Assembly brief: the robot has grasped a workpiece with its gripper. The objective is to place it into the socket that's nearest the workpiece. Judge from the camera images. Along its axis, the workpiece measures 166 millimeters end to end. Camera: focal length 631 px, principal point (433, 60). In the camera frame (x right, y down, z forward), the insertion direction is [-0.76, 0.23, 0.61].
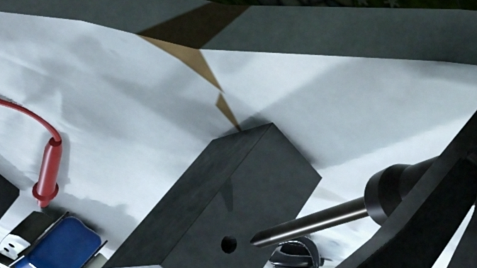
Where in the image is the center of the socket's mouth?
(229, 244)
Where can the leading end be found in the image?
(252, 242)
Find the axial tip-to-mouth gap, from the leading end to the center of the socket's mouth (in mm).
11.0 mm
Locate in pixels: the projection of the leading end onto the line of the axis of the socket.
(246, 242)
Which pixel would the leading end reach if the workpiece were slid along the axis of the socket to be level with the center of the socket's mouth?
(234, 244)
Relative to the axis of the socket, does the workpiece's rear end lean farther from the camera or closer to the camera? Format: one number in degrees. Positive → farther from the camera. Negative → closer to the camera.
-9
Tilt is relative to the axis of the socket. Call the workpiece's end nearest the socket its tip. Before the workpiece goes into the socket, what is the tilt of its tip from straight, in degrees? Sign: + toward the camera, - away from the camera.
-9°
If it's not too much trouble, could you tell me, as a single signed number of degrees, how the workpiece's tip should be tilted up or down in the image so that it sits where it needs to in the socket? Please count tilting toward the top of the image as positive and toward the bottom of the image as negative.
+5°
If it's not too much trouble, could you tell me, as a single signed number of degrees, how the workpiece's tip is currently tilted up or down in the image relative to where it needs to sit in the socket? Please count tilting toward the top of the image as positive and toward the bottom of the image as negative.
-5°
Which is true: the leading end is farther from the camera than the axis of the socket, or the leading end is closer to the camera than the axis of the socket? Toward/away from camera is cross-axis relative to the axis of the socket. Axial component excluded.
farther
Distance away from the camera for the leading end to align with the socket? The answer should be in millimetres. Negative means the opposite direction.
-2.4
